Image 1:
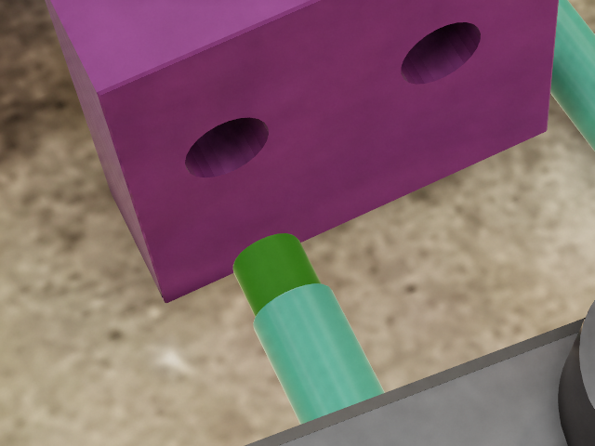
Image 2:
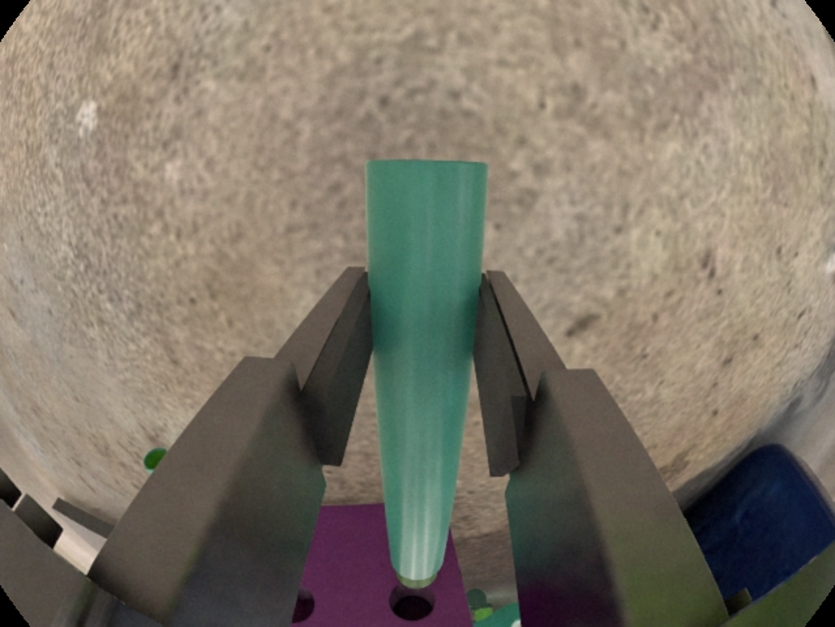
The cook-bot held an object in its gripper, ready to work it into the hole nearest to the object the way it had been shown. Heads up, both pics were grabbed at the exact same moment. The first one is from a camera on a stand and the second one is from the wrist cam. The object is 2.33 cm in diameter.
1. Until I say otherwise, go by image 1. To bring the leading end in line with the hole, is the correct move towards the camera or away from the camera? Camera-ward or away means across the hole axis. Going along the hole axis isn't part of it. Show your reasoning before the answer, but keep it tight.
Image 1: leading end at x=265, y=253, hole at x=227, y=148
Image 2: leading end at x=416, y=571, hole at x=412, y=600
Let g be the gap along the axis, d the offset away from image 1's camera, and s the offset to the right in image 1
s ≈ -4.5 mm
In image 1 it looks 30.3 mm out along the axis: 0.86 g + 0.52 d = 30.3
In image 2 it looks 15.3 mm out along the axis: 0.25 g + 0.94 d - 0.21 s = 15.3
Solving: g = 31.0 mm, d = 7.0 mm
Answer: Towards
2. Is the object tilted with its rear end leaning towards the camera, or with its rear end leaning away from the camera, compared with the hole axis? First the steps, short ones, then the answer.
Leading end at x=265, y=253
30 mm back along its center line: x=310, y=345
If it were straight, that would be at x=312, y=342
The difference has a component of 1.6 px away from the camera
At about 1.55 px/mm, that's 1.6 / 1.55 = 1.0 mm
Its rear end leans asin(1.0 / 30) = 2° that way, so its leading end points towards the camera
Answer: Away
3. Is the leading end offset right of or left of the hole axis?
Left
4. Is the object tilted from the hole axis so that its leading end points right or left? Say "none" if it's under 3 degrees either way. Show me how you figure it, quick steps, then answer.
Leading end at x=265, y=253
30 mm back along its center line: x=310, y=345
If it were straight, that would be at x=312, y=342
The difference has a component of 2.5 px left
At about 3.78 px/mm, that's 2.5 / 3.78 = 0.7 mm
Its rear end leans asin(0.7 / 30) = 1° that way, so its leading end points right
Answer: none
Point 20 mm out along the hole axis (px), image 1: x=257, y=203
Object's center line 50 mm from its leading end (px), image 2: x=418, y=525
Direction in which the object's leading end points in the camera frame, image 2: [-0.01, 0.90, 0.43]
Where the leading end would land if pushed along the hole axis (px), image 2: x=416, y=588
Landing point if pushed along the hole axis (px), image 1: x=218, y=166
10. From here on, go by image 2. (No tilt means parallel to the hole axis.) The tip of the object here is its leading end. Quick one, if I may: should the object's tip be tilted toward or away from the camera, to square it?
Away
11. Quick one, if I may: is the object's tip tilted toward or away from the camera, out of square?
Toward
